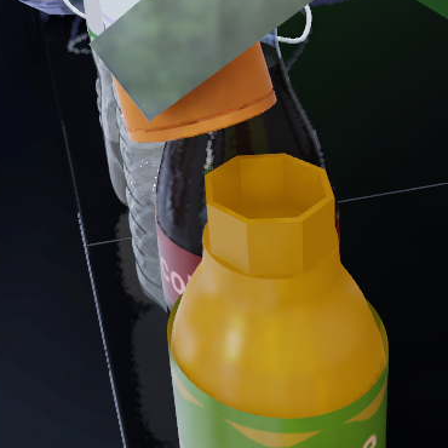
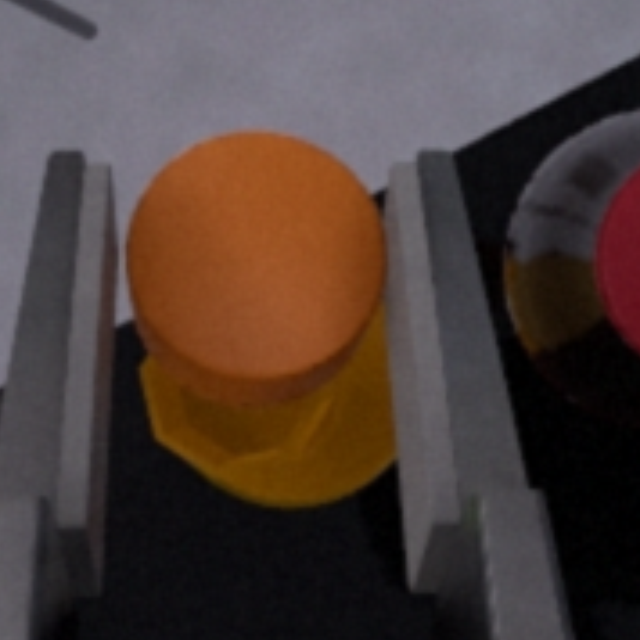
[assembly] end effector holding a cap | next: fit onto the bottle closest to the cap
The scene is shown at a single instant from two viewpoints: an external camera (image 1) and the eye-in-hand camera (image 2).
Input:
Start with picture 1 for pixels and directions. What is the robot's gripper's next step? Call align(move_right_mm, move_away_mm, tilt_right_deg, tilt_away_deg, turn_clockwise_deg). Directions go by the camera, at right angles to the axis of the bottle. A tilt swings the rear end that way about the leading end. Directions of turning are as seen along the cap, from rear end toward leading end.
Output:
align(12.5, -8.8, 12, -19, 0)
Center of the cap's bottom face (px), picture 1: (202, 120)
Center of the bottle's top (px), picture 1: (266, 186)
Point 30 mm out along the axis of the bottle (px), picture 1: (260, 54)
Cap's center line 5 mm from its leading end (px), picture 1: (195, 98)
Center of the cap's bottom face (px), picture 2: (251, 288)
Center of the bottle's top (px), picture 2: (228, 386)
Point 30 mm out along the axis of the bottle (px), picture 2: (165, 404)
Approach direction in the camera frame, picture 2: [0.23, 0.04, 0.97]
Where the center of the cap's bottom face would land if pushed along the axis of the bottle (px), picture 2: (270, 288)
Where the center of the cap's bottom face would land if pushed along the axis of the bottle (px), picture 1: (205, 165)
